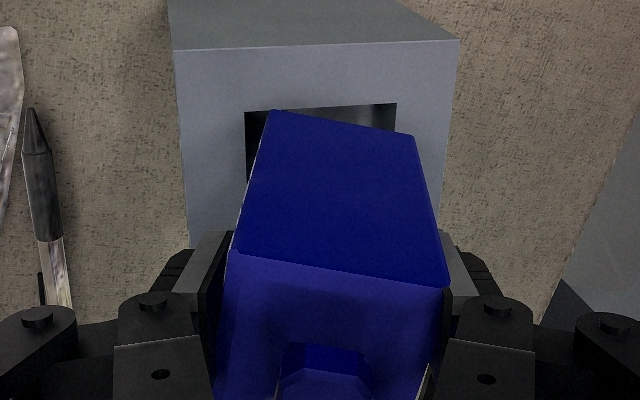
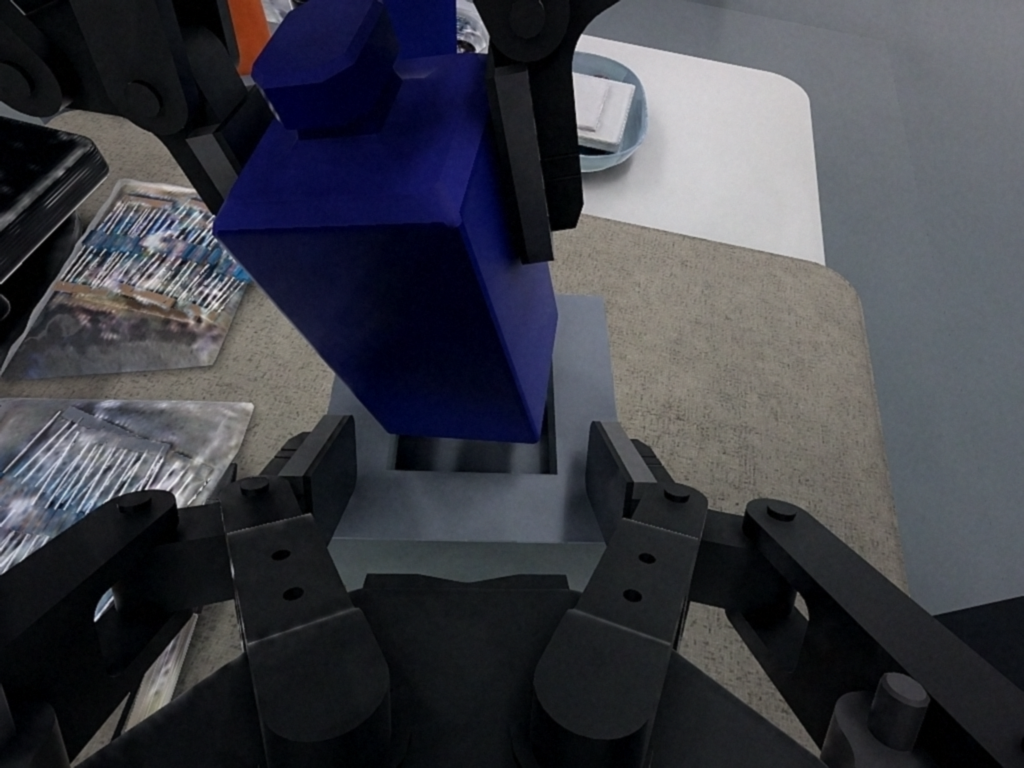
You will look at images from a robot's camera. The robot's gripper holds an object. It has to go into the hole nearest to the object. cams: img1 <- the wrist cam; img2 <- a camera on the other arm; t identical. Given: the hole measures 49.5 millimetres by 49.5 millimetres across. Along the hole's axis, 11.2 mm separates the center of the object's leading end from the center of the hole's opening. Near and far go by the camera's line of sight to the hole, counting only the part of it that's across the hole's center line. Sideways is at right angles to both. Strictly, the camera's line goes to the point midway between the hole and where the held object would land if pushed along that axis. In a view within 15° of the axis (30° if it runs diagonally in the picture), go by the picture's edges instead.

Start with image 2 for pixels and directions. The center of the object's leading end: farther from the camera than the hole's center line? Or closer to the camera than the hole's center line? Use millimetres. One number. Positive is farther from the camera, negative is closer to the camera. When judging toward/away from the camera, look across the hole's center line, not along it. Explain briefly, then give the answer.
Image 2: leading end at (475, 372), hole at (475, 398)
Image 1: leading end at (328, 185), hole at (320, 177)
Let g be the gap along the axis, d the offset away from image 2's camera, and s the offset to the right in image 2
s ≈ -0.1 mm
In image 2 it looks 7.8 mm out along the axis: 0.5 g + 0.87 d = 7.8
In image 1 it looks 3.5 mm out along the axis: 0.49 g - 0.78 d + 0.38 s = 3.5
Solving: g = 11.2 mm, d = 2.5 mm
Answer: +2.5

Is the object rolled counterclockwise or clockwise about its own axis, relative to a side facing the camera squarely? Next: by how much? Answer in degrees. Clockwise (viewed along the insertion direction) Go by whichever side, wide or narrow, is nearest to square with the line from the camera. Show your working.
Across its leading end, its midline runs from (406, 369) to (550, 374)
Square to the camera, that would run from (407, 404) to (543, 340)
So it's rolled about 32° clockwise
Answer: clockwise, 32°

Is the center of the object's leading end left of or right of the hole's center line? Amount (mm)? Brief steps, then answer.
Leading end at (475, 372), hole at (475, 398)
Gap along the axis ≈ 11.2 mm
Pushed straight in, it lands at (475, 391)
Its miss has a component of 0.3 px left
Scale that way ≈ 3.22 px/mm
Offset = 0.3 / 3.22 = 0.1 mm
Answer: left, 0.1 mm

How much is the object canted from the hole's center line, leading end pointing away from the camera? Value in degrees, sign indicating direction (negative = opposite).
0

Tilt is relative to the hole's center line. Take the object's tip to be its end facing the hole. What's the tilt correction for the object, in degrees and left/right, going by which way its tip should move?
15° left

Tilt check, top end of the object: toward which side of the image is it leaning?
Left

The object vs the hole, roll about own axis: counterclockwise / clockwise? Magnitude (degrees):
clockwise, 9°

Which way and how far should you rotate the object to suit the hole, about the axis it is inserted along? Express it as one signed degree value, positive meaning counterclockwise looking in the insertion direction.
+9°

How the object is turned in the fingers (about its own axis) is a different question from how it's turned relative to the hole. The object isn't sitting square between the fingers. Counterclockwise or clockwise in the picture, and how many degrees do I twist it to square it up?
Counterclockwise, 11°
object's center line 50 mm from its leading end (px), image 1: (324, 278)
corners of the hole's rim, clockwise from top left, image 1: (243, 111), (397, 101), (386, 233), (248, 248)
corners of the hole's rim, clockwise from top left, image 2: (403, 330), (551, 337), (558, 475), (384, 470)
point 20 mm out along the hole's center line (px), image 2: (476, 362)
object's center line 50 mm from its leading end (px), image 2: (418, 250)
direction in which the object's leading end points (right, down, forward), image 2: [0.19, 0.51, 0.84]
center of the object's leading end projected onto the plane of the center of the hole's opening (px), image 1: (320, 170)
